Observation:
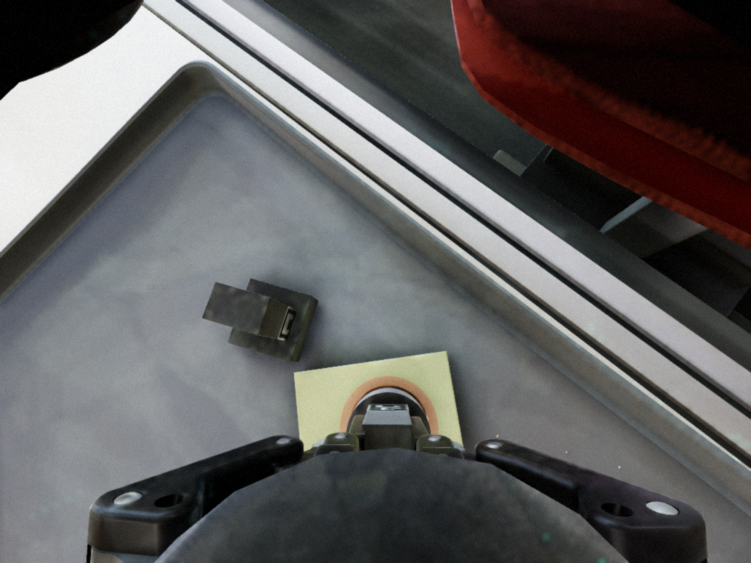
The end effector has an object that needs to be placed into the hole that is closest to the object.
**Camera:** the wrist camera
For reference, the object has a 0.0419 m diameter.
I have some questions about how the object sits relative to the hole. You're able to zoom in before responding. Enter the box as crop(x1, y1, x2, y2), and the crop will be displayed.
crop(320, 370, 460, 510)
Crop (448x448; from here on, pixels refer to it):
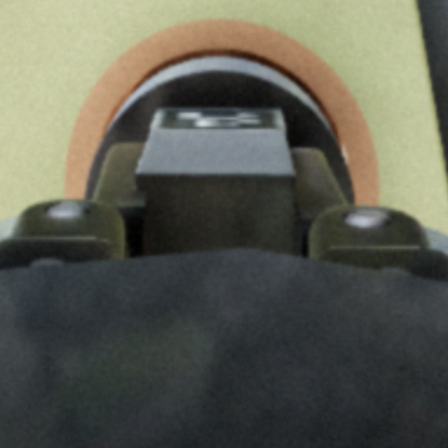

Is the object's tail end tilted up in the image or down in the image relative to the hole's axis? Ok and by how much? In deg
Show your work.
Leading end at (220, 184)
30 mm back along its center line: (218, 229)
If it were straight, that would be at (211, 218)
The difference has a component of 11.3 px down in the image
At about 7.35 px/mm, that's 11.3 / 7.35 = 1.5 mm
Its tail end leans asin(1.5 / 30) = 3° that way, so its leading end points up in the image
Answer: down, 3°

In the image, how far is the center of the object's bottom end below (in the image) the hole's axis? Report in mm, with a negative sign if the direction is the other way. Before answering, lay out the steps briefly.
Leading end at (220, 184), hole at (220, 181)
Gap along the axis ≈ 6.4 mm
Pushed straight in, it lands at (221, 178)
Its miss has a component of 2.4 px up in the image
Scale that way ≈ 6.09 px/mm
Offset = 2.4 / 6.09 = 0.4 mm
Answer: -0.4

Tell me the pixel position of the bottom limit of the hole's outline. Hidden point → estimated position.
(221, 320)

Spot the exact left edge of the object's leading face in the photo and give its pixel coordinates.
(96, 184)

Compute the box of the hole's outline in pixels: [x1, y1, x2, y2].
[94, 49, 349, 319]

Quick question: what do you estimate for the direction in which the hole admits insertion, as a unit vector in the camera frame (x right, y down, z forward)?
[0.08, 0.21, 0.98]

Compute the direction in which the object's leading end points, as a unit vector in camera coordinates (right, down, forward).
[0.04, 0.16, 0.99]

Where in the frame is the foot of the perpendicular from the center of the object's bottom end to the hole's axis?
(218, 187)
